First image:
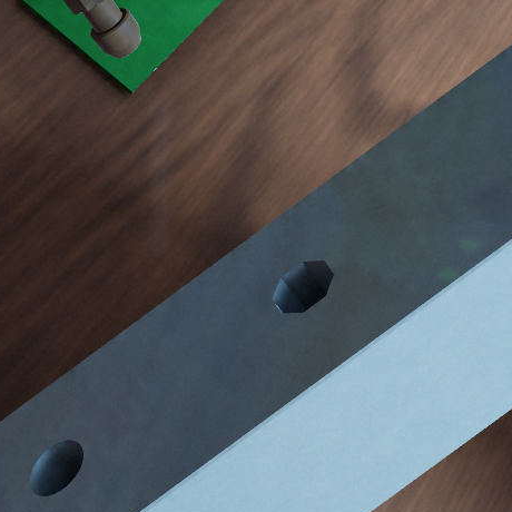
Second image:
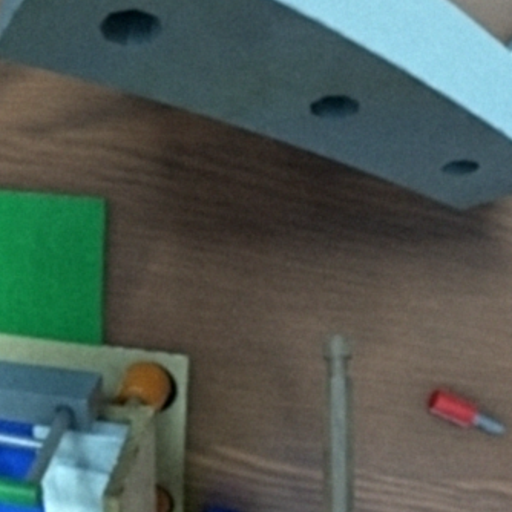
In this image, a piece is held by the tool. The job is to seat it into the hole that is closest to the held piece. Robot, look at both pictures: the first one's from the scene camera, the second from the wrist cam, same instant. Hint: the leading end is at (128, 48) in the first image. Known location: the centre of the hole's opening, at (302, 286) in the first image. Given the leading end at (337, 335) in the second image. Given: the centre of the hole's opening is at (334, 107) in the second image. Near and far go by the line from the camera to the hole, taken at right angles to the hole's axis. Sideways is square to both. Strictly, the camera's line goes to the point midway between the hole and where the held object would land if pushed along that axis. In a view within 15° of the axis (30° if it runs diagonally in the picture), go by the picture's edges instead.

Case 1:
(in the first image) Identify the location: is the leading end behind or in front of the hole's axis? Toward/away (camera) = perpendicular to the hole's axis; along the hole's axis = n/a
behind
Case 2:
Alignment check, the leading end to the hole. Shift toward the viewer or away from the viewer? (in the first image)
toward
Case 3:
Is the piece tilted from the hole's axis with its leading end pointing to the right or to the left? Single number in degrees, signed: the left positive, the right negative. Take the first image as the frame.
+1.7
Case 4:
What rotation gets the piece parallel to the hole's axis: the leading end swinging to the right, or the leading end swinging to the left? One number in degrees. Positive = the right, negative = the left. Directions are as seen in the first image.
+1.7
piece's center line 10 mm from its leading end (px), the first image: (95, 3)
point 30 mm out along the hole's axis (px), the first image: (229, 193)
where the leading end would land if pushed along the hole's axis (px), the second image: (324, 108)
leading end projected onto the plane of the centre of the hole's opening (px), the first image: (305, 275)
